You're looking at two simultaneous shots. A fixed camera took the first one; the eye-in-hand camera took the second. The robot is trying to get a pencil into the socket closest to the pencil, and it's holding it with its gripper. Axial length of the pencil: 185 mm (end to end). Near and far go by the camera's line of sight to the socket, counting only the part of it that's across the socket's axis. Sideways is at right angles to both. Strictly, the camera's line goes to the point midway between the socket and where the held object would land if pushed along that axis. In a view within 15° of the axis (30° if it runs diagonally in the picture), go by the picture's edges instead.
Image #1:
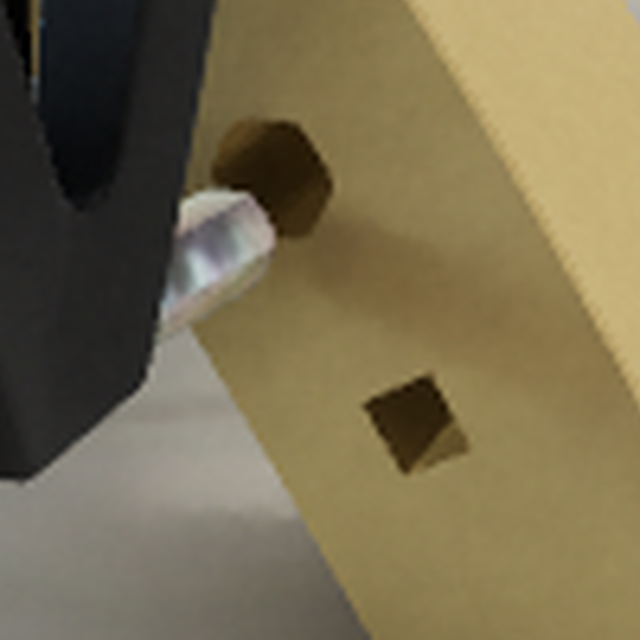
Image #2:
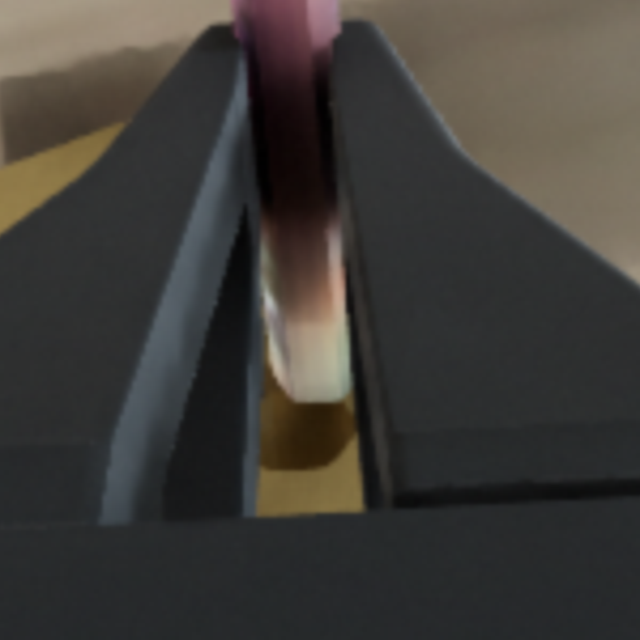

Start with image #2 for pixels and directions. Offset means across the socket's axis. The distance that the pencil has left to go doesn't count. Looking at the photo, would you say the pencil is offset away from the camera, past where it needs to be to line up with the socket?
Yes
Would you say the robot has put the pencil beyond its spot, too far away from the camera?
Yes
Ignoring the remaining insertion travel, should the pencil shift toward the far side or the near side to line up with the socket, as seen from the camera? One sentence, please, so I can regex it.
It should shift toward the near side.
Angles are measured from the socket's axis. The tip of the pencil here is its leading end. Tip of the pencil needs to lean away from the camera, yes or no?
No
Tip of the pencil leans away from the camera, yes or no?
Yes
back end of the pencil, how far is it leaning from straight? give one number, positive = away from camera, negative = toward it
-7°
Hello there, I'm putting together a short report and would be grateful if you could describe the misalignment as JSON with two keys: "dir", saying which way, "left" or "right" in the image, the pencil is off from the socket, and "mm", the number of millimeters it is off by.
{"dir": "right", "mm": 2.2}
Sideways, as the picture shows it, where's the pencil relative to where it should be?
Too far right
